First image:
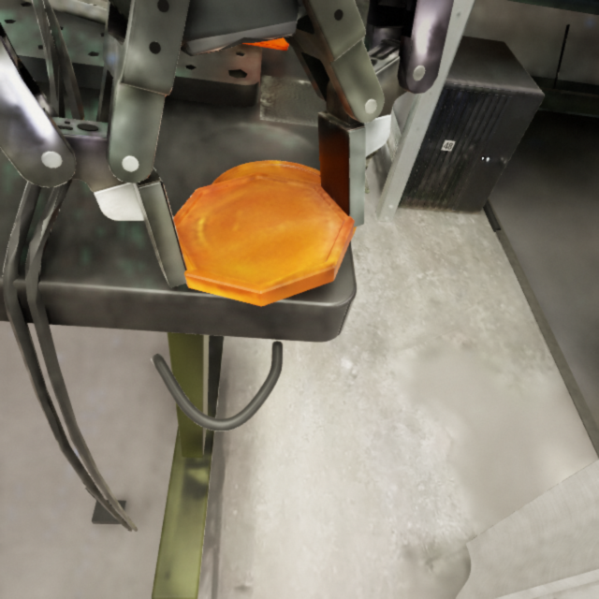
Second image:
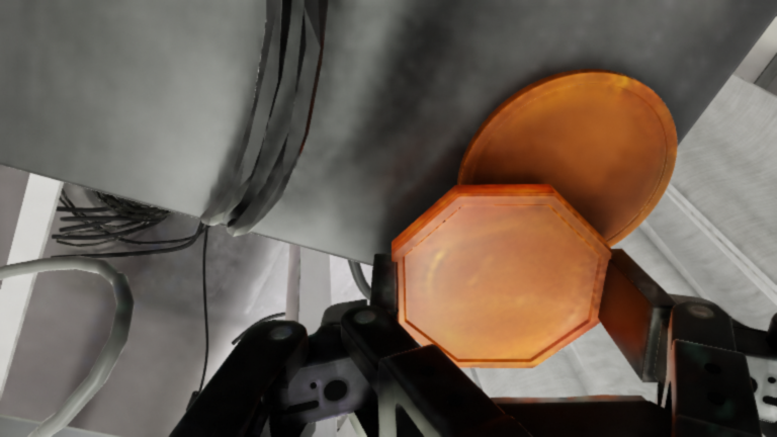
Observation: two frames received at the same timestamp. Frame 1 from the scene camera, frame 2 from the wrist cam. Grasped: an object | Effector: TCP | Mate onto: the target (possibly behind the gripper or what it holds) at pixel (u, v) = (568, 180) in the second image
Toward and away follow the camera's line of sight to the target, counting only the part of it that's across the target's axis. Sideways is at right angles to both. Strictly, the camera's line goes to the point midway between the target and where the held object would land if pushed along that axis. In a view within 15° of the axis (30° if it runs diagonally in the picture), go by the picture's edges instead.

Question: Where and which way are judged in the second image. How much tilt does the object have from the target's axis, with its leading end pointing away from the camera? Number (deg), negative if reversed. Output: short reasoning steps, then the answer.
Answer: If it were straight, the object would be seen about 43° from end-on
It's seen about 36° from end-on
Its rear end leans 43 - 36 = 7° toward the camera, so its leading end points away from the camera
Answer: +7
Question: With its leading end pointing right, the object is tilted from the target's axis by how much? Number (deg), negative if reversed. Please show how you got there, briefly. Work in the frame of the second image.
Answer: Leading end at (495, 276)
10 mm back along its center line: (501, 295)
If it were straight, that would be at (505, 297)
The difference has a component of 2.1 px left
At about 3.4 px/mm, that's 2.1 / 3.4 = 0.6 mm
Its rear end leans asin(0.6 / 10) = 3° that way, so its leading end points right
Answer: +3
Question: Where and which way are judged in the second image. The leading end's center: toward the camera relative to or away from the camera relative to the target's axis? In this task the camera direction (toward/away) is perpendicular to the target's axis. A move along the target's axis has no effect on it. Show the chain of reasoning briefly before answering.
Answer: The second image: leading end at (495, 276), target at (568, 180)
The first image: leading end at (260, 238), target at (283, 204)
Let g be the gap along the axis, d the offset away from the second image's camera, and s the offset to the right in the second image
s ≈ -33.5 mm
In the second image it looks 10.0 mm out along the axis: 0.62 g + 0.78 d + 0.12 s = 10.0
In the first image it looks -13.6 mm out along the axis: 0.79 g - 0.29 d + 0.55 s = -13.6
Solving: g = 9.8 mm, d = 10.2 mm
Answer: away
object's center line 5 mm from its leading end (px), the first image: (259, 228)
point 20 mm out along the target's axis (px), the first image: (289, 165)
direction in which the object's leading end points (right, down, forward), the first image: [0.01, 0.66, 0.75]
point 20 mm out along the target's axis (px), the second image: (597, 216)
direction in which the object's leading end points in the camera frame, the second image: [0.01, -0.47, 0.88]
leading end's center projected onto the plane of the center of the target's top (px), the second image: (487, 257)
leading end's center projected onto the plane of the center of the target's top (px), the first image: (258, 257)
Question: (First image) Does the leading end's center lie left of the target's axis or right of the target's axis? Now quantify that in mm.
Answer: left, 7.3 mm
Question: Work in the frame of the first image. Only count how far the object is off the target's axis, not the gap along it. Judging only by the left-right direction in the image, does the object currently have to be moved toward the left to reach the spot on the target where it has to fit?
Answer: No
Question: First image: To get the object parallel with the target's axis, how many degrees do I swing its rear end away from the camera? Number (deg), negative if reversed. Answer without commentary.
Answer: -1
